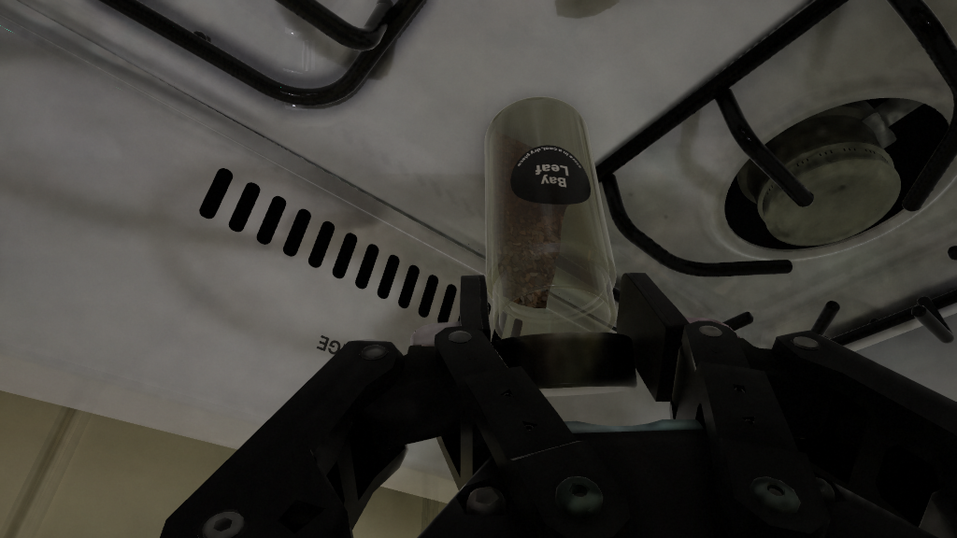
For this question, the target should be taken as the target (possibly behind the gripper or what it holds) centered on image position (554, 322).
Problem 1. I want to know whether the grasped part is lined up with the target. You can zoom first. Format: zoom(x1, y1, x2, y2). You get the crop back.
zoom(410, 210, 640, 440)
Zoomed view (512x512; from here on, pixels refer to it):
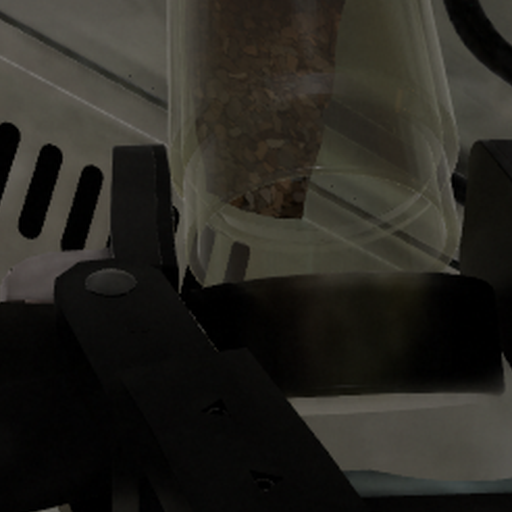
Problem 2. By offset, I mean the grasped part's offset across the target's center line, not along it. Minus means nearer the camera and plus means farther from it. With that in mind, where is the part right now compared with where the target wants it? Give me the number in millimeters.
-4 mm
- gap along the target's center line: 10 mm
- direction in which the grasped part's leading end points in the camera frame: [-0.04, -0.96, 0.27]
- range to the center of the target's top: 17.6 cm
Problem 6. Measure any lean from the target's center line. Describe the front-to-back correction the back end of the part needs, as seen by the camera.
Leaning toward the camera
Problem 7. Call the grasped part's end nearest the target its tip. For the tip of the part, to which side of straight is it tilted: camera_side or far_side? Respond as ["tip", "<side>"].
["tip", "camera_side"]
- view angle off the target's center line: 57 degrees
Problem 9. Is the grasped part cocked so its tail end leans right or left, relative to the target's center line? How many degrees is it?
1 degree left
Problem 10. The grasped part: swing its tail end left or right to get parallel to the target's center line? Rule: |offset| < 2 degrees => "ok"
ok
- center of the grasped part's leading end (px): (323, 297)
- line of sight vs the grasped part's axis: 82 degrees
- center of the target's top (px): (321, 251)
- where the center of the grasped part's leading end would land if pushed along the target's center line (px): (316, 233)
